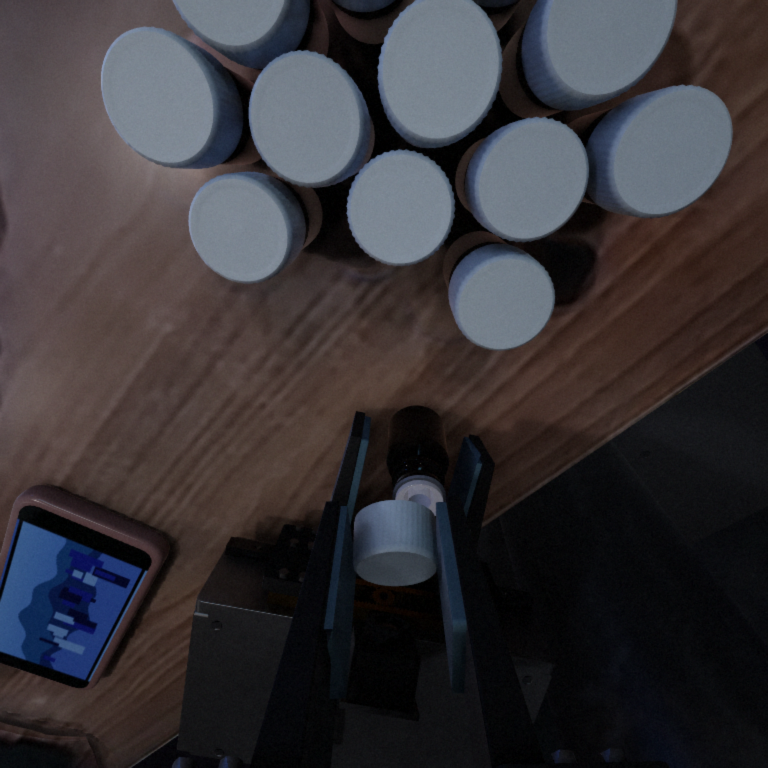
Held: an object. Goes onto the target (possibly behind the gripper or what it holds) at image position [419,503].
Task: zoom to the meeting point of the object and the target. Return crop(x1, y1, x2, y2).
crop(320, 470, 460, 610)
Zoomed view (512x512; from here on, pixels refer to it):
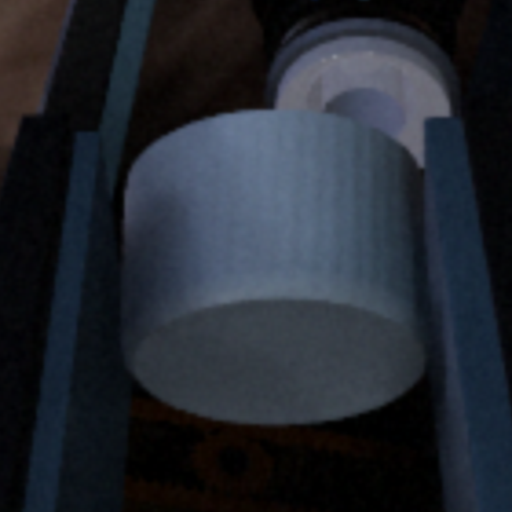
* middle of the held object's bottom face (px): (274, 189)
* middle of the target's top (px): (363, 120)
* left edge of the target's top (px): (274, 120)
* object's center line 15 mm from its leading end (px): (279, 353)
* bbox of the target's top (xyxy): [275, 52, 452, 186]
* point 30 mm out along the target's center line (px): (375, 389)
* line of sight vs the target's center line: 43.0°
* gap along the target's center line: 9.1 mm
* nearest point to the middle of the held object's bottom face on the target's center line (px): (366, 191)
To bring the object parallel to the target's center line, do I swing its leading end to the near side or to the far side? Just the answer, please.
far side
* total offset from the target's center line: 8.4 mm
